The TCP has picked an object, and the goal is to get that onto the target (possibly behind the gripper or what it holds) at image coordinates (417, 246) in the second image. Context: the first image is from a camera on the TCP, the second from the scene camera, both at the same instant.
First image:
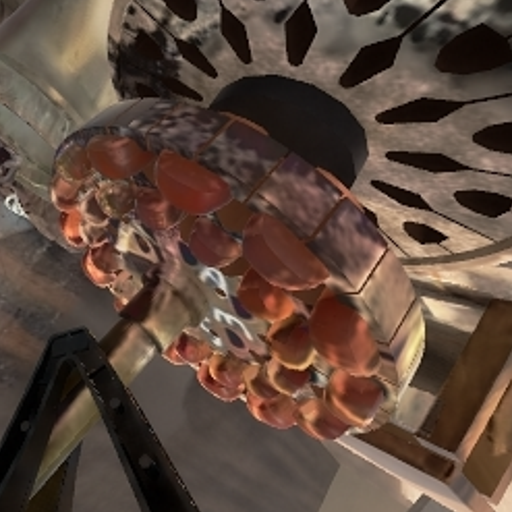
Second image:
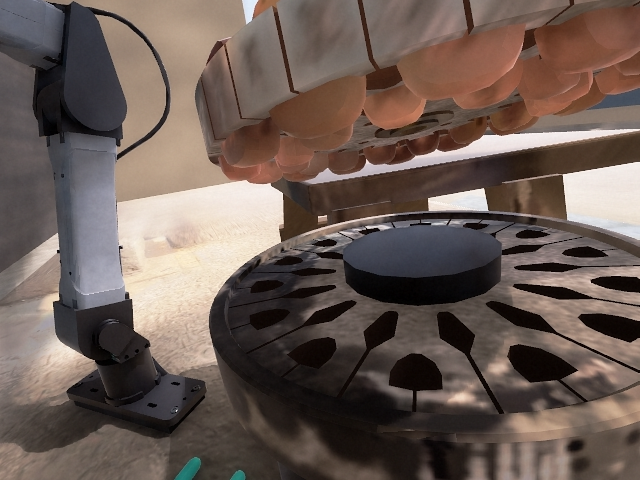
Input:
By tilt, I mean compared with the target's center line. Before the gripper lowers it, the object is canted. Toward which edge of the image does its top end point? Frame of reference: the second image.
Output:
Left

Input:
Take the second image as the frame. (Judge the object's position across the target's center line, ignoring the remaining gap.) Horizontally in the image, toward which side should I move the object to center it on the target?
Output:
The left.

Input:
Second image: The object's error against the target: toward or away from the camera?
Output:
Toward

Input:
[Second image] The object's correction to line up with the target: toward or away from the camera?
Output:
Away

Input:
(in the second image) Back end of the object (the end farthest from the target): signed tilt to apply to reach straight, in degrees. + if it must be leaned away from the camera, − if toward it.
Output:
-11°
